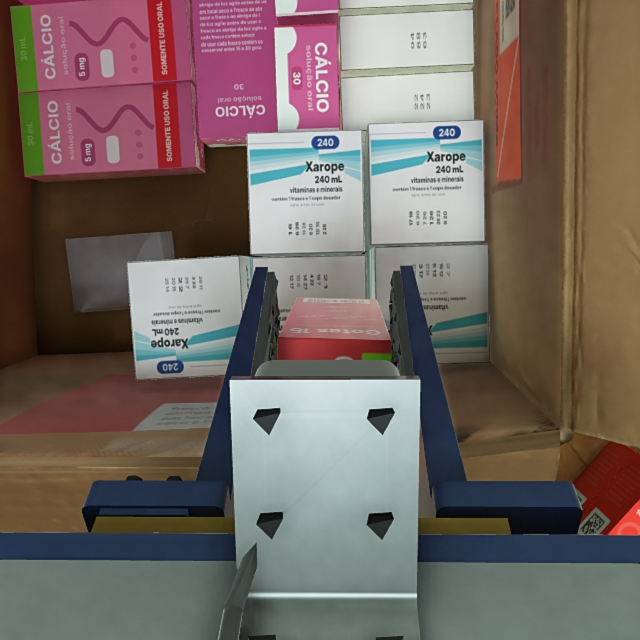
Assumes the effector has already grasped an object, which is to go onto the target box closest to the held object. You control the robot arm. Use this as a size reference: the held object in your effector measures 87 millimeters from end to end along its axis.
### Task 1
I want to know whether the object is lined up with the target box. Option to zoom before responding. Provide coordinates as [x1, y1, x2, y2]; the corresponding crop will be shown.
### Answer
[190, 130, 450, 390]
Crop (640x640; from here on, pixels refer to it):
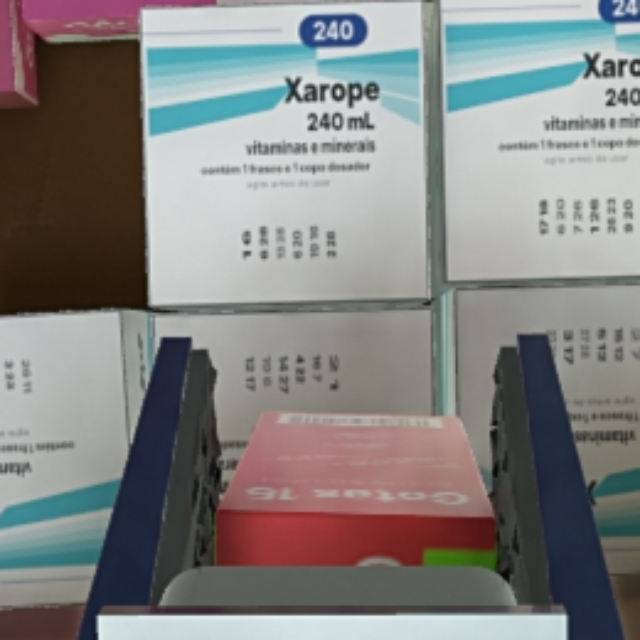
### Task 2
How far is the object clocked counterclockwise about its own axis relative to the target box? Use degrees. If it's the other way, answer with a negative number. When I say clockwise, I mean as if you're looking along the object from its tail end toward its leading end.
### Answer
-3
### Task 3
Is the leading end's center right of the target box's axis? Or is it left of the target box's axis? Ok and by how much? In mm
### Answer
right, 14.2 mm
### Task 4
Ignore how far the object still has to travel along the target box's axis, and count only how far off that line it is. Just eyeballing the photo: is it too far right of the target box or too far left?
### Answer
It's too far right.
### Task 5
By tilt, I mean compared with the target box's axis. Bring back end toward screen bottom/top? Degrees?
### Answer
Toward screen top, 5°
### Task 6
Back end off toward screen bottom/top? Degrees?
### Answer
Toward screen bottom, 5°
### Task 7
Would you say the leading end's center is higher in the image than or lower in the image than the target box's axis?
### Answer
lower
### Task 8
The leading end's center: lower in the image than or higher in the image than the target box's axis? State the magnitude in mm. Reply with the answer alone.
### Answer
lower, 6.0 mm
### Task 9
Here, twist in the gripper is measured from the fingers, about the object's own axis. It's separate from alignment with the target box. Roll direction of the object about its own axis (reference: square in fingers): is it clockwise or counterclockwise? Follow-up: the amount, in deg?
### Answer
clockwise, 2°
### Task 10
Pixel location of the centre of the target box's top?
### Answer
(295, 457)
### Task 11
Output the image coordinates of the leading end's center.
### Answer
(358, 529)
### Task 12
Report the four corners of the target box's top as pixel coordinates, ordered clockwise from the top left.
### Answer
(150, 312), (434, 305), (440, 601), (159, 607)
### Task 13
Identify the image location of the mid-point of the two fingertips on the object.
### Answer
(354, 431)
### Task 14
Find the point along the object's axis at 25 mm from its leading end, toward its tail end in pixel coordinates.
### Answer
(356, 561)
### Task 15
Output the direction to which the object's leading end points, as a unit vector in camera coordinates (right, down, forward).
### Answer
[0.03, -0.17, 0.99]
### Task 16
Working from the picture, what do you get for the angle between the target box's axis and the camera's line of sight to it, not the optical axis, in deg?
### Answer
5°
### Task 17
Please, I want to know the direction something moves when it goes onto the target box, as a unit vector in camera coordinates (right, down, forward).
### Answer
[0.03, -0.07, 1.00]
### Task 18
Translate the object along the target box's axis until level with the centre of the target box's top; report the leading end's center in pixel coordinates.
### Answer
(360, 485)
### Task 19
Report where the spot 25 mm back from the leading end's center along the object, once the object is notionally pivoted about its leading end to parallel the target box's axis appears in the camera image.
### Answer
(357, 547)
